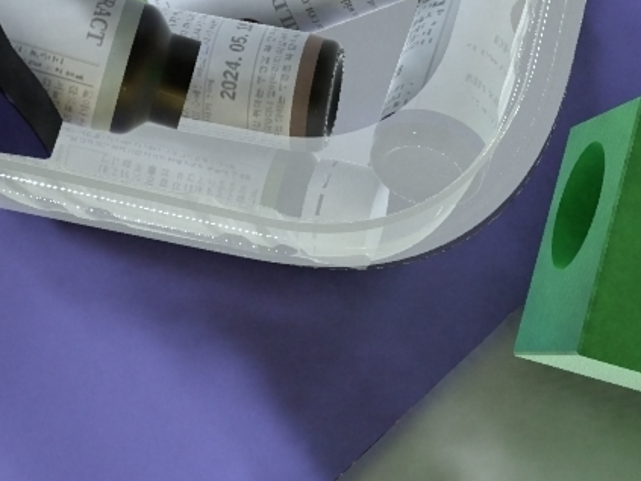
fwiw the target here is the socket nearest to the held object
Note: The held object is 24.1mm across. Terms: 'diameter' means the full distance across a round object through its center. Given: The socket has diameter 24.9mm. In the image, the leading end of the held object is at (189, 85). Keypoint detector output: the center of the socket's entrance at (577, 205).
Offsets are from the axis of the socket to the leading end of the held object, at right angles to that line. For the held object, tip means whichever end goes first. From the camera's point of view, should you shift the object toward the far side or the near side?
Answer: The far side
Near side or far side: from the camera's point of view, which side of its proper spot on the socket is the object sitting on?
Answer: Near side
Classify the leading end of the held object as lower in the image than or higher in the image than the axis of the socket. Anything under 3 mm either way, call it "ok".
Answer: ok
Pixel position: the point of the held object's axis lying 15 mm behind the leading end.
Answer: (103, 60)
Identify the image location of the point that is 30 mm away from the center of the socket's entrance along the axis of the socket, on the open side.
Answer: (425, 158)
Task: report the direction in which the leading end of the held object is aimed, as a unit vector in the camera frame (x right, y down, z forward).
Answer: [0.94, 0.27, 0.21]
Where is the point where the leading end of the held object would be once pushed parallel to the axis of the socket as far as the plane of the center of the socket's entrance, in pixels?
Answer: (582, 207)
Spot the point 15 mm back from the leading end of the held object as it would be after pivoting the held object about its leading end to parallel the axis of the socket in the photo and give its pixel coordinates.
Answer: (103, 59)
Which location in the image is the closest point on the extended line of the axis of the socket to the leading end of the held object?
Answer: (188, 85)
